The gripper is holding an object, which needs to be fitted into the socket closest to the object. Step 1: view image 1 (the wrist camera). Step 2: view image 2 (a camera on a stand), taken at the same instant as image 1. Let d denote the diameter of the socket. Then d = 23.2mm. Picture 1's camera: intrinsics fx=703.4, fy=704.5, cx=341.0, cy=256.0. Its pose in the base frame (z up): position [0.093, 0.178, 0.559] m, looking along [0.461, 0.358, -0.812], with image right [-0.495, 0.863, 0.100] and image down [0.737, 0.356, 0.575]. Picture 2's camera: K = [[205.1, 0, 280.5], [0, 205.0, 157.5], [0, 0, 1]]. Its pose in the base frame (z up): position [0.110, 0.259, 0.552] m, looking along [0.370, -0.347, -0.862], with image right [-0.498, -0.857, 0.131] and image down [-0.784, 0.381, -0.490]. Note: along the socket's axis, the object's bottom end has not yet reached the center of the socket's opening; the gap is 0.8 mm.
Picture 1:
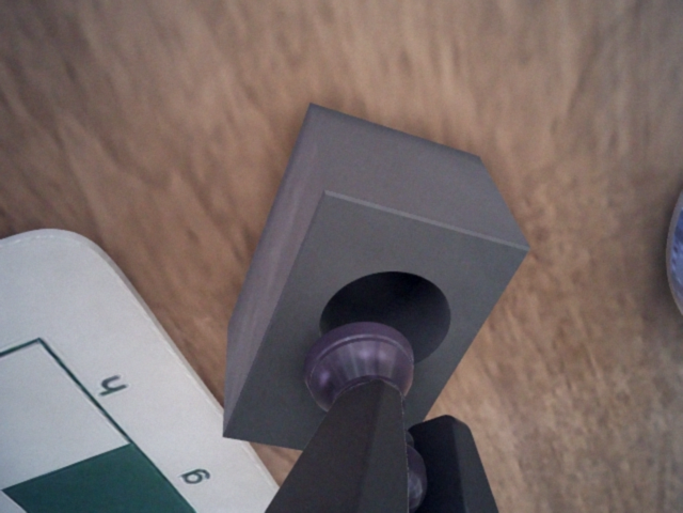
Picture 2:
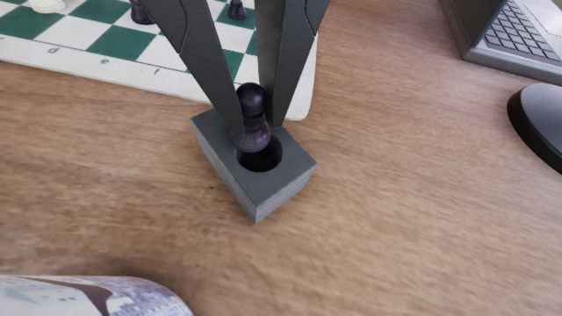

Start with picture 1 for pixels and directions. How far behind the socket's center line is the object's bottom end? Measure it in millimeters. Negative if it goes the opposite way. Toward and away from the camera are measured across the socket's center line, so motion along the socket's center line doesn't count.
+7.4
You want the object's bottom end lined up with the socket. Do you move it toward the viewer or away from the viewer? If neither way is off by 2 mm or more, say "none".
Toward
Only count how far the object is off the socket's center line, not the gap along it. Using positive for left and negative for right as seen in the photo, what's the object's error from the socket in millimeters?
+6.0 mm
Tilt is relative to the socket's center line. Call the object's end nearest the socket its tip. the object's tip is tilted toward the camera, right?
no
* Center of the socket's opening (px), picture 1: (385, 325)
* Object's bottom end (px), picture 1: (358, 364)
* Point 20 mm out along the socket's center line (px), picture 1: (405, 411)
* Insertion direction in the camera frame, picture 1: [-0.10, -0.57, 0.81]
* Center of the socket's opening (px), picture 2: (259, 150)
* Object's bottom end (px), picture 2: (250, 134)
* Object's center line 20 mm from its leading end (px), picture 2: (250, 108)
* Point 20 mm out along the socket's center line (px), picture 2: (261, 124)
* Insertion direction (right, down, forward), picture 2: [-0.13, 0.49, 0.86]
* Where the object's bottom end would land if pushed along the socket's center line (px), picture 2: (250, 135)
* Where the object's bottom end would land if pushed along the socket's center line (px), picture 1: (357, 361)
